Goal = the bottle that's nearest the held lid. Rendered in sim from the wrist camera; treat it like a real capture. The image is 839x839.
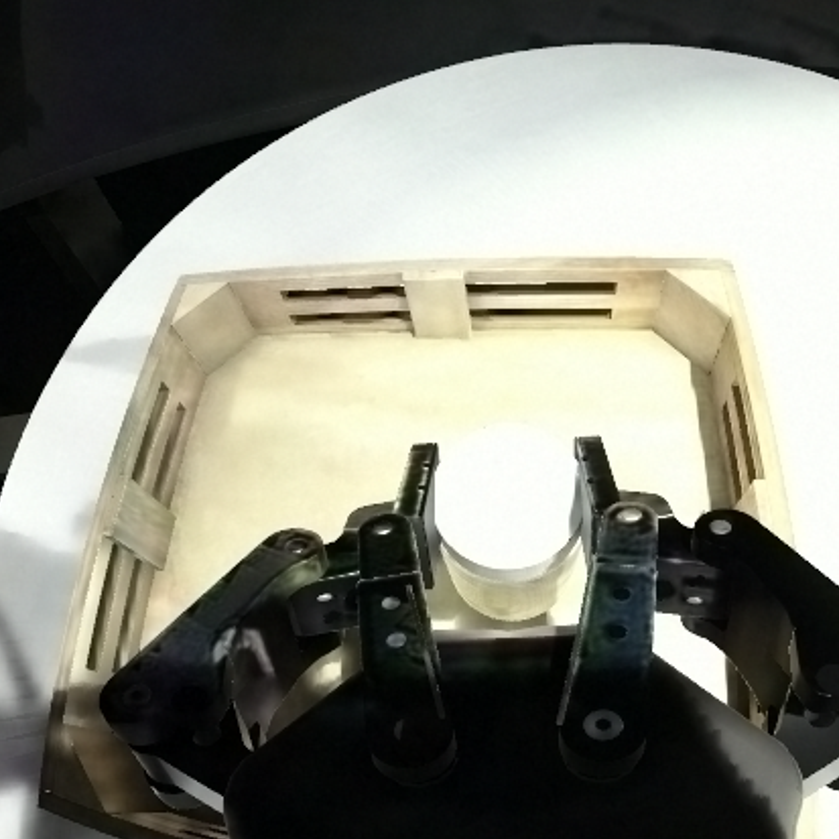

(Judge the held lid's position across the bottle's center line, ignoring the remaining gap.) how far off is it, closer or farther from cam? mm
closer, 20.8 mm

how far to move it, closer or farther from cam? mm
farther, 20.8 mm
